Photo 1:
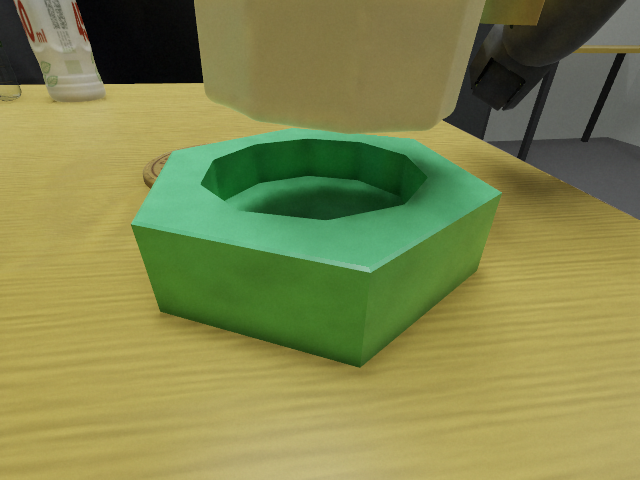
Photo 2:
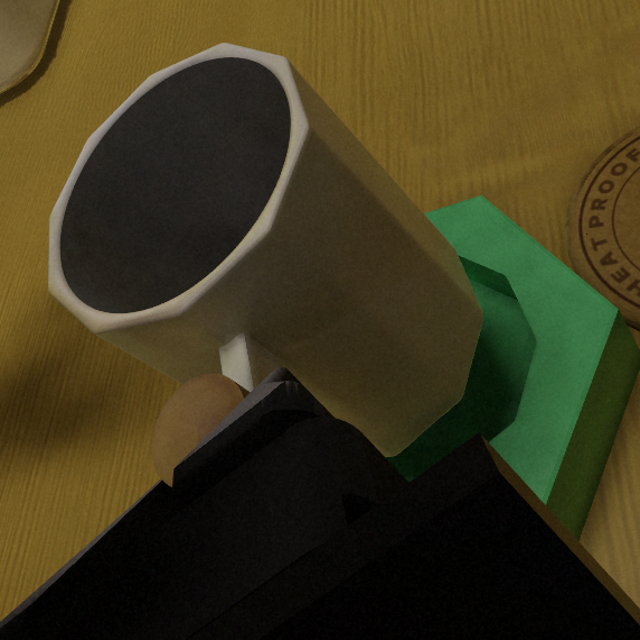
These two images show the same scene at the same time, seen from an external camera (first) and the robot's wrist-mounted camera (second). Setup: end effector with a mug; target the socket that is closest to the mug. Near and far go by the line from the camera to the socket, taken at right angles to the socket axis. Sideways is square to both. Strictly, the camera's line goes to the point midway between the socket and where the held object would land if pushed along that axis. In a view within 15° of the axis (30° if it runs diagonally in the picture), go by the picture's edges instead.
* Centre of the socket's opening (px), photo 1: (314, 168)
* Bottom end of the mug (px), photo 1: (329, 103)
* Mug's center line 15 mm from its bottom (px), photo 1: (334, 54)
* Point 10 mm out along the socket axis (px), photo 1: (314, 143)
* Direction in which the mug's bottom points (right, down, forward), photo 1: [-0.08, 0.83, 0.55]
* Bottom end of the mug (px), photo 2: (362, 339)
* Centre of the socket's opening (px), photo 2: (406, 357)
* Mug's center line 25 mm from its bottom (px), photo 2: (324, 308)
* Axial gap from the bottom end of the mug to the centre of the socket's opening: 25.3 mm
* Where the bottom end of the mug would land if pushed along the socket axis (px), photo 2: (394, 372)
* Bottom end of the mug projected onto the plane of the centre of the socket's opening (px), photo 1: (328, 171)
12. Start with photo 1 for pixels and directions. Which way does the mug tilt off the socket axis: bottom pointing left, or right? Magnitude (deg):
4° left
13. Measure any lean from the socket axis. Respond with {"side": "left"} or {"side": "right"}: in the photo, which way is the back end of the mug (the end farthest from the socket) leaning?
{"side": "right"}
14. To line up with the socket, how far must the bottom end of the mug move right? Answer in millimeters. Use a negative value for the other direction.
-5.5
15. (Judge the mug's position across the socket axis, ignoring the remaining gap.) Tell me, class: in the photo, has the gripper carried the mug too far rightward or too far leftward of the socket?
It has carried it too far rightward.
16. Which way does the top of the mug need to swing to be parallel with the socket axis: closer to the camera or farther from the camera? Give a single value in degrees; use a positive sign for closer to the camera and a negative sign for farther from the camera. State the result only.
-1
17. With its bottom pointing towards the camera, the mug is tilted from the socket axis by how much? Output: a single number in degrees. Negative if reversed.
-1
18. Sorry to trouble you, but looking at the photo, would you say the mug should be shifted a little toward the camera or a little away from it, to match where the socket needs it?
away
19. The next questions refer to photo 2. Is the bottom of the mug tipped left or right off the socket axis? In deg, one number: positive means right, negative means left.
4
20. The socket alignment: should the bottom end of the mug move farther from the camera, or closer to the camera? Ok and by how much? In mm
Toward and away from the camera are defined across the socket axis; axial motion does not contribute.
1.1 mm farther
